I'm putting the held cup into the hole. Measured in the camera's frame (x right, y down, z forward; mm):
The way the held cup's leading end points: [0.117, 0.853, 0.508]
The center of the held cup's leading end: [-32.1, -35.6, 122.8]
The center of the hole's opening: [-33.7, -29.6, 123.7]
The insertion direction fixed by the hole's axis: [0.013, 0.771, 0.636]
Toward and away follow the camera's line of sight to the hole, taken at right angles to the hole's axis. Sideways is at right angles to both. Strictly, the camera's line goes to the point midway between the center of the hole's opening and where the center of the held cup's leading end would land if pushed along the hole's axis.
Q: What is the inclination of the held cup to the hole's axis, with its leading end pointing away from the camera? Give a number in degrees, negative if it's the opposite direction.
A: -10
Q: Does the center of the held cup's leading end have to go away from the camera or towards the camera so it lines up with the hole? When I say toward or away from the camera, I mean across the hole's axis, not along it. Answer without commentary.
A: Towards
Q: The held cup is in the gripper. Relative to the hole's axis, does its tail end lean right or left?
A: Left
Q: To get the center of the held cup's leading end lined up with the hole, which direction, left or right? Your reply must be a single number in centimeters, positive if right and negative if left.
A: -0.25
